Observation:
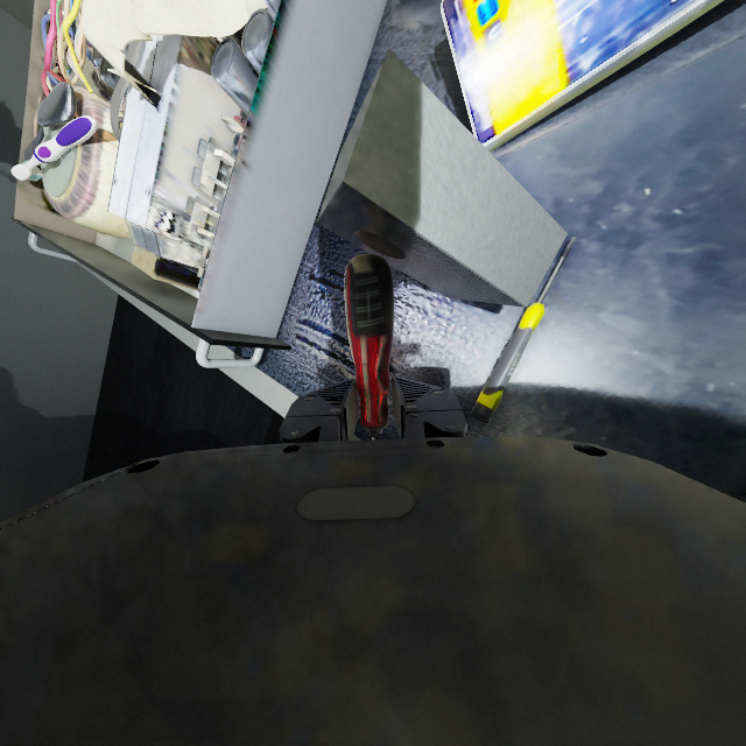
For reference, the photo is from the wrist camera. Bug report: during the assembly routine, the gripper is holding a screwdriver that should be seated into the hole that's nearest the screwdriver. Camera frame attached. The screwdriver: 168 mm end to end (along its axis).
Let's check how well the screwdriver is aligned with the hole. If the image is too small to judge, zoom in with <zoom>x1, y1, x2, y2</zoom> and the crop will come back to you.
<zoom>190, 200, 430, 440</zoom>
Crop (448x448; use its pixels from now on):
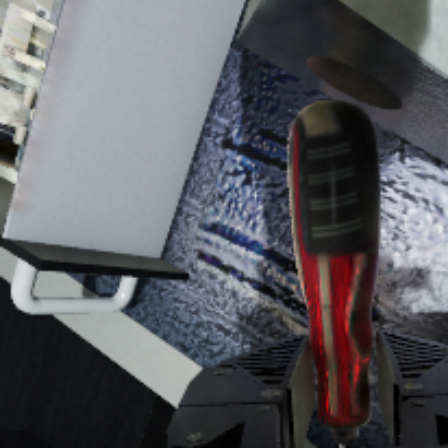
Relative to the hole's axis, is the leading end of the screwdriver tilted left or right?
Left
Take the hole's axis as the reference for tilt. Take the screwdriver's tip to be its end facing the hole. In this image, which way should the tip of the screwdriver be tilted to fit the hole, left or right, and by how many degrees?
Right, 26 degrees
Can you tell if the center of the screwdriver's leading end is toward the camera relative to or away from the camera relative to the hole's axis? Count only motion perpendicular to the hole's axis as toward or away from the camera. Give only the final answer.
Away
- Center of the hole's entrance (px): [355, 85]
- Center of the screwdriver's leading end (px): [330, 101]
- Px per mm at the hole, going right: 3.2
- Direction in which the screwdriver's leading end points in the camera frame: [-0.05, -0.98, -0.21]
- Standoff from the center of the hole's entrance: 5.6 mm
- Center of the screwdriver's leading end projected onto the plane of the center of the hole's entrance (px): [337, 84]
